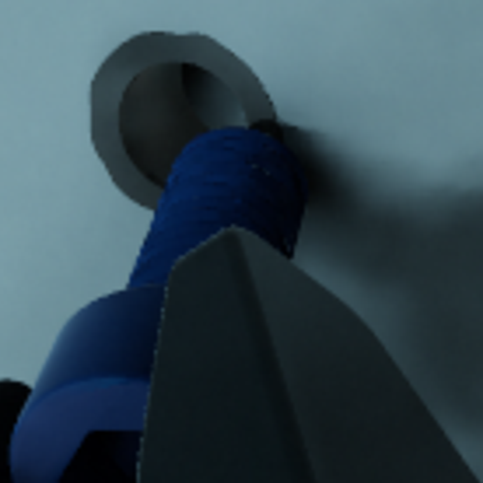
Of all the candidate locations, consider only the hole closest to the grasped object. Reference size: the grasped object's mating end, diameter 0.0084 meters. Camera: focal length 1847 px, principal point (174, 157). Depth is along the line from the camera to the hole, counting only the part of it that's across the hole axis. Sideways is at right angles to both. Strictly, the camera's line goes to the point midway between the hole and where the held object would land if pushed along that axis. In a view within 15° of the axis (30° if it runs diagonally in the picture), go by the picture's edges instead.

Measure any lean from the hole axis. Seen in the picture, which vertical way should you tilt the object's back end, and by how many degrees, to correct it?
Up, 14°

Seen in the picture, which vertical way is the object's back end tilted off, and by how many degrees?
Down, 14°

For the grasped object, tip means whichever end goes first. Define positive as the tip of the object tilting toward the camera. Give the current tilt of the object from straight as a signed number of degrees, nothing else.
-2

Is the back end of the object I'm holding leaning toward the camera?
Yes.

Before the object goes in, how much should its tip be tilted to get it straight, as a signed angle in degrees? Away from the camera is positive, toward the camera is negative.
-2°

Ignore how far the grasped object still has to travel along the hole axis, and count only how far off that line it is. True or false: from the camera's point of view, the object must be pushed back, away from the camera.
True

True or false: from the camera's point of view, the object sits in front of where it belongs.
True

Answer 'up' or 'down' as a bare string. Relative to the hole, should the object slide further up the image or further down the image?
up

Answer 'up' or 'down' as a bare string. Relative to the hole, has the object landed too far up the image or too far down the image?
down

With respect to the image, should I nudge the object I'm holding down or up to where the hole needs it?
up
